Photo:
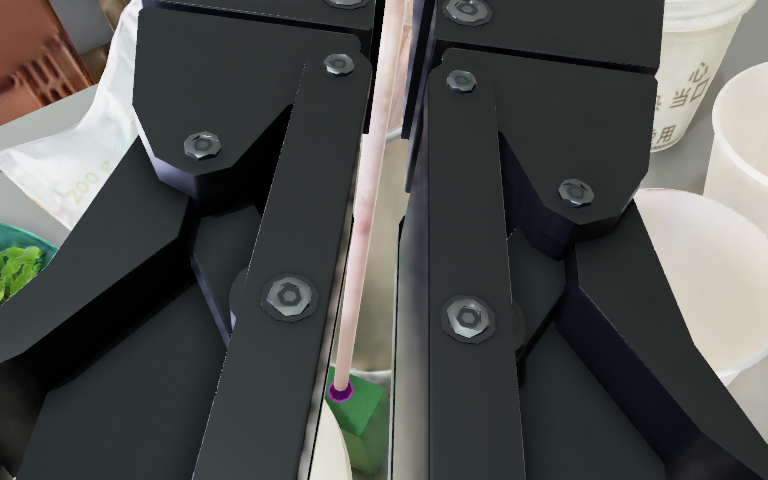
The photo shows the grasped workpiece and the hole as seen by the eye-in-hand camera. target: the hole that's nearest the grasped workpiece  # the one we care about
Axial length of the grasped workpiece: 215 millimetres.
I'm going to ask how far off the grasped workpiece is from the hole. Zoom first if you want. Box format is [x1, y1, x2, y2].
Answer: [280, 320, 380, 420]
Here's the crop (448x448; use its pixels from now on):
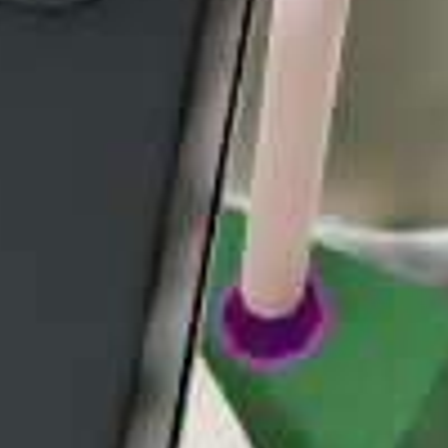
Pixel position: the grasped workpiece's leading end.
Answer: (271, 292)
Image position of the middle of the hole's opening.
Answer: (271, 314)
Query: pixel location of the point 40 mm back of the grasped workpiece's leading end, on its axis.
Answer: (301, 74)
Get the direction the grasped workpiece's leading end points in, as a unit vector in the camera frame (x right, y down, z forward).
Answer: [-0.11, 0.60, 0.79]
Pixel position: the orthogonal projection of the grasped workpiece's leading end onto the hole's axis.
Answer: (269, 307)
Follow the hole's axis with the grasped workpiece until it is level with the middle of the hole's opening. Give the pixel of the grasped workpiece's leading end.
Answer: (274, 299)
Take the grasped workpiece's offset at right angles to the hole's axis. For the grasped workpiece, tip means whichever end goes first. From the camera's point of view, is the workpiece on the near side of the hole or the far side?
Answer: The far side.
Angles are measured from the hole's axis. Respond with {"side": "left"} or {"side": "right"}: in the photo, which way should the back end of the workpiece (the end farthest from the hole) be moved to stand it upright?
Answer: {"side": "left"}
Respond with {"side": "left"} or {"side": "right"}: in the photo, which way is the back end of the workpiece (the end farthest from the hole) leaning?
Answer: {"side": "right"}
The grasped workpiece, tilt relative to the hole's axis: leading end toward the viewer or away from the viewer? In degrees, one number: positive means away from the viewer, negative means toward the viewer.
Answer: 5
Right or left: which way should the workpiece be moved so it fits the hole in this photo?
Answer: left
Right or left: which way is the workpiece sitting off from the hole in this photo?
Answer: right
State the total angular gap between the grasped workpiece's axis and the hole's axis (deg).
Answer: 13°
